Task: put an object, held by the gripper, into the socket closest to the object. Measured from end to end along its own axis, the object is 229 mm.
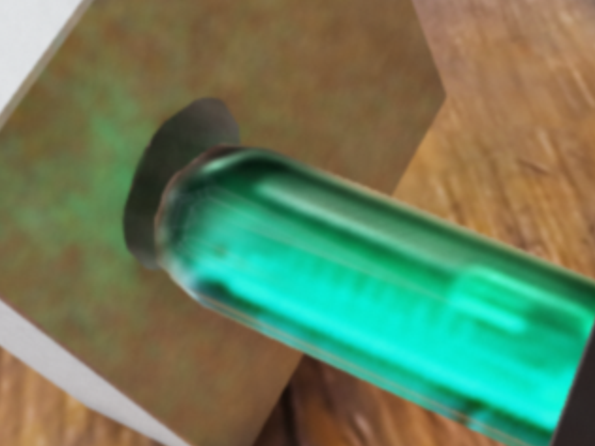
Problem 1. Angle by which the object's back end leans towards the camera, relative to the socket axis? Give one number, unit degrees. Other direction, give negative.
-2
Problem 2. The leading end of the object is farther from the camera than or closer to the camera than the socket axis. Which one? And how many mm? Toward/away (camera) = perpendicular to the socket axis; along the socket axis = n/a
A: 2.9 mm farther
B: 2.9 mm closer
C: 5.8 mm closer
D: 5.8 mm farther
C
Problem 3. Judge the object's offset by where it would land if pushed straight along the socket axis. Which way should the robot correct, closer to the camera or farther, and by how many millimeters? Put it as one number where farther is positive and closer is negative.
+5.8 mm
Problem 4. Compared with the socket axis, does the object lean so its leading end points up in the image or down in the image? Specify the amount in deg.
Up, 1°
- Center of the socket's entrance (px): [184, 184]
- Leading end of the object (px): [180, 201]
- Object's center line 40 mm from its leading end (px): [498, 340]
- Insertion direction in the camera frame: [-0.89, -0.31, 0.34]
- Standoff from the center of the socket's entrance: 3.9 mm
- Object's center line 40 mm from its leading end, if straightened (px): [498, 333]
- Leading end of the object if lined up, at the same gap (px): [212, 195]
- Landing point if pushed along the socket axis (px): [152, 190]
